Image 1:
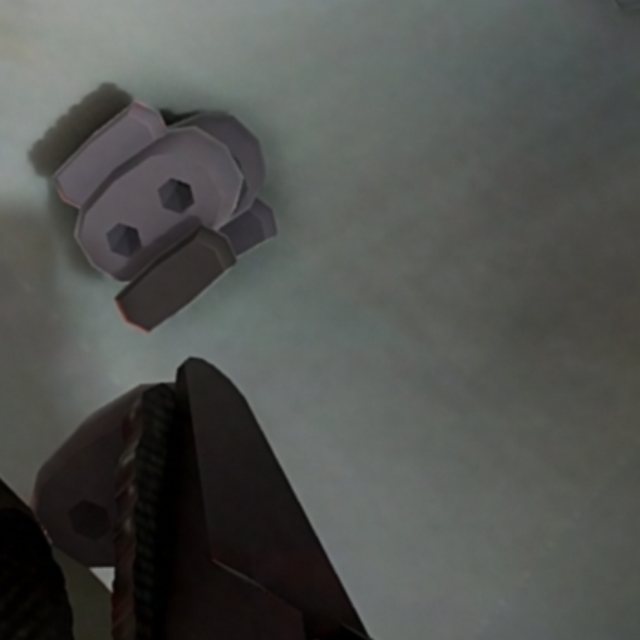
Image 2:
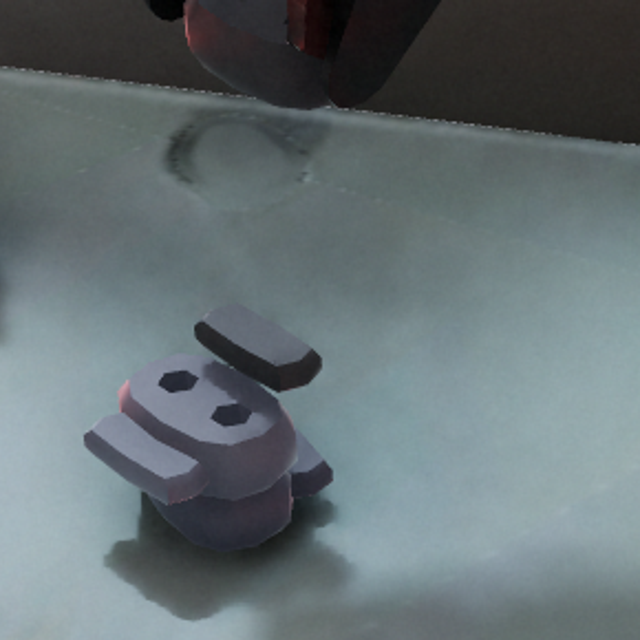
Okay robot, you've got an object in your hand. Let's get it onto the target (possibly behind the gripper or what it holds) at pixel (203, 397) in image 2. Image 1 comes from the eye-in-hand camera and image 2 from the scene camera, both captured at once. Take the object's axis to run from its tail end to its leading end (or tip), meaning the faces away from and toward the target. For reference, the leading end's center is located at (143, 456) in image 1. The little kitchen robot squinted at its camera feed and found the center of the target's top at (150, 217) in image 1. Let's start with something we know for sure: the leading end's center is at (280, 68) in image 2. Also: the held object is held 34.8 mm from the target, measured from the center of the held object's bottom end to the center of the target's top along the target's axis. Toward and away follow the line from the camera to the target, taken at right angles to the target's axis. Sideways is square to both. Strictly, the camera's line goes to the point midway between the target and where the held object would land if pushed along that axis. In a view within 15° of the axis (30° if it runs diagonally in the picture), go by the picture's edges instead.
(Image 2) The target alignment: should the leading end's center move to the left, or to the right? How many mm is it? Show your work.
Leading end at (280, 68), target at (203, 397)
Gap along the axis ≈ 34.8 mm
Pushed straight on, it lands at (297, 352)
Its miss has a component of 96.9 px to the right
Scale that way ≈ 9.25 px/mm
Offset = 96.9 / 9.25 = 10.5 mm
Answer: 10.5 mm left
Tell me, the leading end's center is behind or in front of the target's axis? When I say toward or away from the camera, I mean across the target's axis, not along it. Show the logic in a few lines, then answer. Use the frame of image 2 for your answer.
Image 2: leading end at (280, 68), target at (203, 397)
Image 1: leading end at (143, 456), target at (150, 217)
Let g be the gap along the axis, d the offset away from image 2's camera, and s the offset to the right in image 2
s ≈ 10.5 mm
In image 2 it looks 32.8 mm out along the axis: 0.83 g + 0.56 d - 0.01 s = 32.8
In image 1 it looks 19.7 mm out along the axis: 0.47 g - 0.54 d + 0.69 s = 19.7
Solving: g = 34.8 mm, d = 7.2 mm
Answer: behind
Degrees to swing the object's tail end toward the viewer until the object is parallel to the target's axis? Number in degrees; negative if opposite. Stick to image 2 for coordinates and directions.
-1
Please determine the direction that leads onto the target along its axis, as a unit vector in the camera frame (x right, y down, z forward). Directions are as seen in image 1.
[0.24, -0.31, 0.92]
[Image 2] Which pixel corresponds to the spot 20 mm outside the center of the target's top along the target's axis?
(190, 237)
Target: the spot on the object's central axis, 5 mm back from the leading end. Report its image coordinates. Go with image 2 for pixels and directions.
(277, 24)
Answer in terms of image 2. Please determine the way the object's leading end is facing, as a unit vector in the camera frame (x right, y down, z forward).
[0.03, 0.81, 0.58]
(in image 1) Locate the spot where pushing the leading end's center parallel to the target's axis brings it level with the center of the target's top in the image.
(222, 299)
